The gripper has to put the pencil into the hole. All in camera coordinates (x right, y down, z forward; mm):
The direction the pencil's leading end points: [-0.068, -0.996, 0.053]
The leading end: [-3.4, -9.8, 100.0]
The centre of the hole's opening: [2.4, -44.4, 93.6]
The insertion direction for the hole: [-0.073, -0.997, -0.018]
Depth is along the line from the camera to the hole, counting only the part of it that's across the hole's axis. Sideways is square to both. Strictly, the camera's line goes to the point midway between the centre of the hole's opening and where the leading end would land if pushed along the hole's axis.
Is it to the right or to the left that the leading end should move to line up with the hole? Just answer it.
right
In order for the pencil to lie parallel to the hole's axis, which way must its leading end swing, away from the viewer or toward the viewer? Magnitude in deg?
4 degrees toward
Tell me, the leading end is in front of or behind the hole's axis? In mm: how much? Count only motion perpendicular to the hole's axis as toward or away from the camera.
5.6 mm behind
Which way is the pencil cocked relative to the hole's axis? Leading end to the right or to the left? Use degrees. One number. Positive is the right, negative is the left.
0
